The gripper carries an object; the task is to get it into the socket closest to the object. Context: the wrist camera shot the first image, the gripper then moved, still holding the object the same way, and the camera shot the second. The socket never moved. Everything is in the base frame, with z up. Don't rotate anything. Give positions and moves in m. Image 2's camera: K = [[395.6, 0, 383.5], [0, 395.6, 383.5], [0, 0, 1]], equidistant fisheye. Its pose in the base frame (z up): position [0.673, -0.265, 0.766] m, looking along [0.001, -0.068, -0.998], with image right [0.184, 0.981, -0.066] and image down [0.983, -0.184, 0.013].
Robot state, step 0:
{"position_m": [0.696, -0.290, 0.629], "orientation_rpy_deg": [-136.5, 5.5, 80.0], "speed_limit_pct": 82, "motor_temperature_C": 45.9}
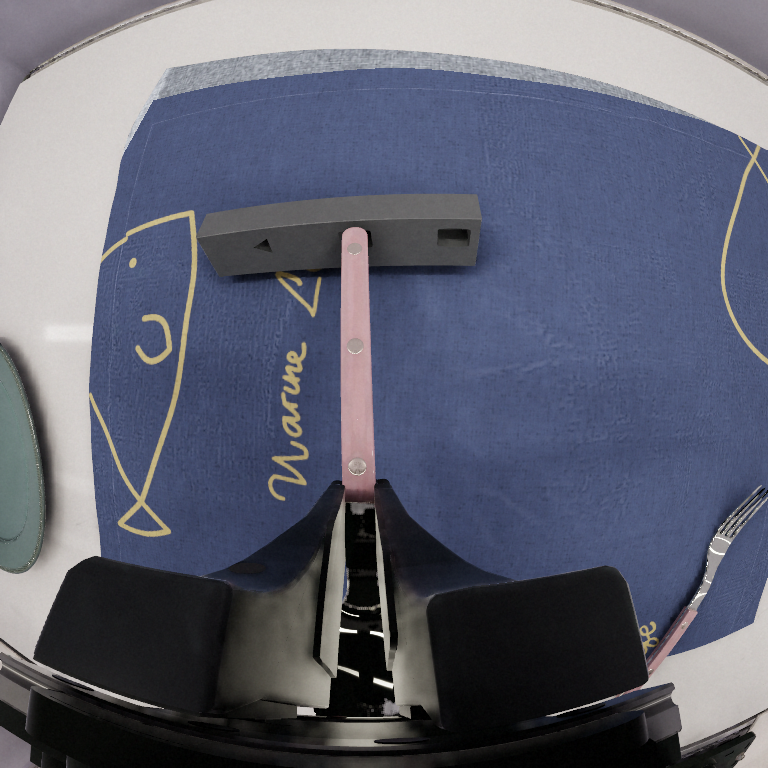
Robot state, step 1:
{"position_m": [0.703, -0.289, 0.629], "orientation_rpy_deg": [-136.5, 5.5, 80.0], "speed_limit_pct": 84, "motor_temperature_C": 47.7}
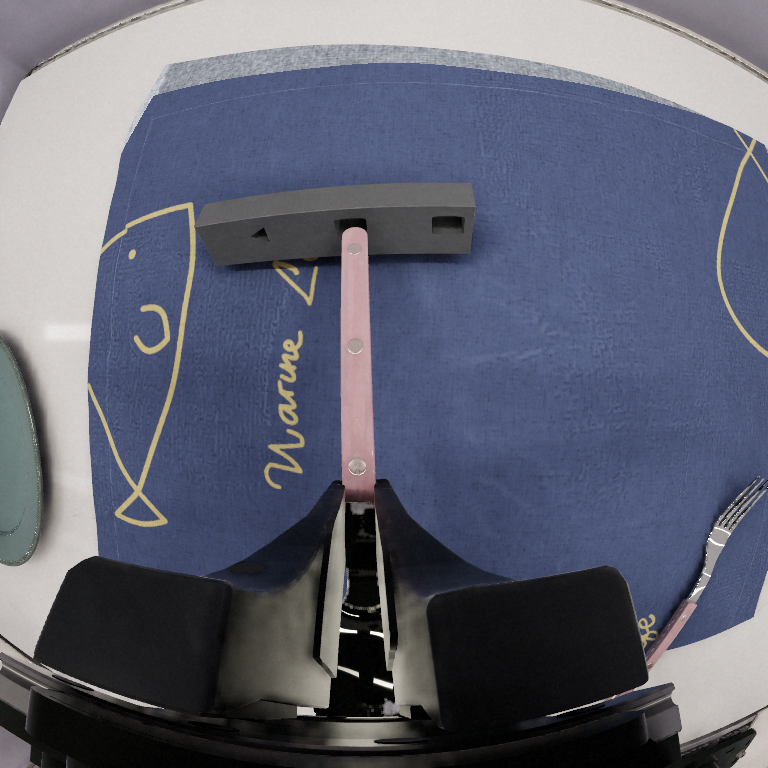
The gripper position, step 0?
[0.696, -0.290, 0.629]
